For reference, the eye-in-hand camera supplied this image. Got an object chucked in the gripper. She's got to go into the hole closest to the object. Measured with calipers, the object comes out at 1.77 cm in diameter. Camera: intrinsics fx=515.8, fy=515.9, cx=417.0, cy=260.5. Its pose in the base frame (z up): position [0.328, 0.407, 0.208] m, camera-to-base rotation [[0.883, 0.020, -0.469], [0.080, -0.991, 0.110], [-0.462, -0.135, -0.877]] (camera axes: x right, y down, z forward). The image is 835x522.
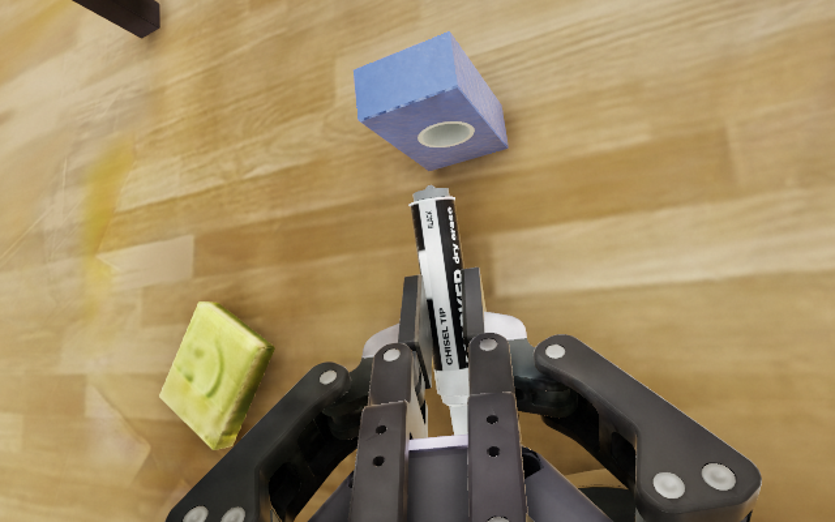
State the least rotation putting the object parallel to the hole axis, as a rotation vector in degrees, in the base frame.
[-10, -2, 3]
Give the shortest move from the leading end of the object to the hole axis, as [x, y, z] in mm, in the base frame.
[6.4, 1.4, -7.0]
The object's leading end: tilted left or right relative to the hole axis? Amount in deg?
left, 1°
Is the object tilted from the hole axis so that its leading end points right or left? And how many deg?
left, 1°
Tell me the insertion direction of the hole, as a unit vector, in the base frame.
[-0.22, 0.98, 0.00]
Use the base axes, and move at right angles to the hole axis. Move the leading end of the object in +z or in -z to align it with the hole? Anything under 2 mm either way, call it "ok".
-z
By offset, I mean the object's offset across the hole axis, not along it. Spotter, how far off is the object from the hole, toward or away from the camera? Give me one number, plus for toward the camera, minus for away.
+4.0 mm
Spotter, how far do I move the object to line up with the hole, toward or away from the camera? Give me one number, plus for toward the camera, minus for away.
-4.0 mm
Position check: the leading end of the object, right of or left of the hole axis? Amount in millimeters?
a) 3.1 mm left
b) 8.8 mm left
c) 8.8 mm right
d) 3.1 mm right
b
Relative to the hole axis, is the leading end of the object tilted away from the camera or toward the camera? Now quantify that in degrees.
toward, 10°
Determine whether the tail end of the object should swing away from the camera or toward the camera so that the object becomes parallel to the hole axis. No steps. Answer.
toward
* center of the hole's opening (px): (446, 135)
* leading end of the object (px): (429, 185)
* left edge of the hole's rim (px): (422, 138)
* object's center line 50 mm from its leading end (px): (448, 315)
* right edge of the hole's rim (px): (470, 131)
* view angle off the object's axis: 80°
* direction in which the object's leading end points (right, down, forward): [-0.14, -0.99, 0.03]
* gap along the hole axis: 21.2 mm
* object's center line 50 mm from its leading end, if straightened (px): (446, 315)
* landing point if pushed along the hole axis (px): (423, 133)
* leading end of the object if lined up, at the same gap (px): (452, 185)
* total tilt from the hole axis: 11°
